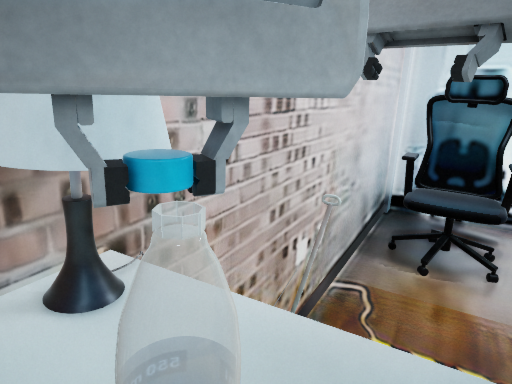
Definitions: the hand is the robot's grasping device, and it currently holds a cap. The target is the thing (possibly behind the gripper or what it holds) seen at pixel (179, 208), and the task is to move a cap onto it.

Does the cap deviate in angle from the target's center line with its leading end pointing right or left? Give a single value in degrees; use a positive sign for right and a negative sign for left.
1
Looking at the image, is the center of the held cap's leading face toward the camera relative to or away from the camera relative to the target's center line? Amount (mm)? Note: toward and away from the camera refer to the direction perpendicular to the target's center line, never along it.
2.6 mm toward
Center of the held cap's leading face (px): [159, 185]
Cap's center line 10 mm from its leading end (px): [158, 164]
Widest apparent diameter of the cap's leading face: 69 px
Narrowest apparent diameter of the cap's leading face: 16 px
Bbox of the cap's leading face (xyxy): [124, 178, 193, 194]
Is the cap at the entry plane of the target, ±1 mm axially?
No
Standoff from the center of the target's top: 12.2 mm
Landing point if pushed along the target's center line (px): [160, 210]
